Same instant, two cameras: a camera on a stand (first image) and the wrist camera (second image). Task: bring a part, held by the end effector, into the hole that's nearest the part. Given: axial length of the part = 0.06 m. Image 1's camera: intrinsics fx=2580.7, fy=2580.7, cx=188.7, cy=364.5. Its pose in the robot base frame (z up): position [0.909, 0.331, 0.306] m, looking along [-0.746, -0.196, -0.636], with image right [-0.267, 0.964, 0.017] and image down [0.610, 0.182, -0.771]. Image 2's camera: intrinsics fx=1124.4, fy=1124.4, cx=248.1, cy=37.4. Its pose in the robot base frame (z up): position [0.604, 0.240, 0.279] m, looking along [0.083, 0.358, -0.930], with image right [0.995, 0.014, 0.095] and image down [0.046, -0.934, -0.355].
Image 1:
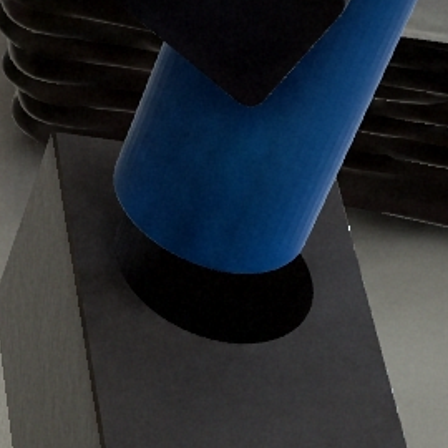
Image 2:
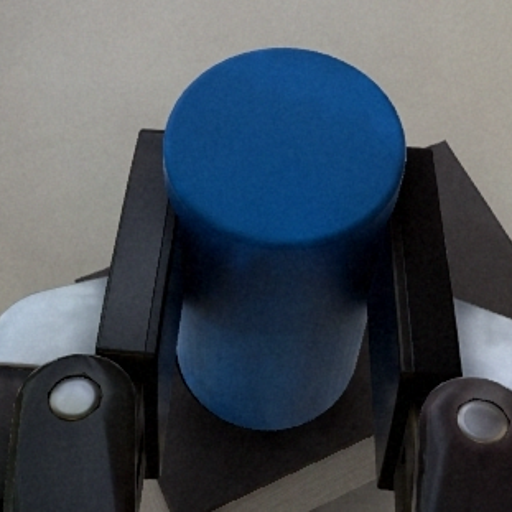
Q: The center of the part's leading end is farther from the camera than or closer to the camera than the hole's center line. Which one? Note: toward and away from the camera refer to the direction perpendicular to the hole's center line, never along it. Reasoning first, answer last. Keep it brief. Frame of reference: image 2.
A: Image 2: leading end at (267, 343), hole at (263, 342)
Image 1: leading end at (208, 207), hole at (214, 266)
Let g be the gap along the axis, d the offset away from image 2's camera, and s the offset to the right in image 2
s ≈ 0.7 mm
In image 2 it looks 0.0 mm out along the axis: 0.4 g + 0.92 d = 0.0
In image 1 it looks 7.3 mm out along the axis: 0.77 g - 0.18 d - 0.61 s = 7.3
Solving: g = 9.1 mm, d = -4.0 mm
So: Closer
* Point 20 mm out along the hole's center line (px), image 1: (258, 162)
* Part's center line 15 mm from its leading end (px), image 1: (244, 123)
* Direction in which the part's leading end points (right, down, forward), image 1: [-0.32, 0.72, 0.61]
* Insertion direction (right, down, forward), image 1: [-0.29, 0.68, 0.67]
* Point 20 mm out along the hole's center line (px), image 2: (277, 291)
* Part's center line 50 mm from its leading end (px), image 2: (281, 182)
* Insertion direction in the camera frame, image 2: [-0.10, 0.61, 0.79]
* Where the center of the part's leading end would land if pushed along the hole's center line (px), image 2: (261, 364)
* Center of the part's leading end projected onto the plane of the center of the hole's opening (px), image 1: (189, 253)
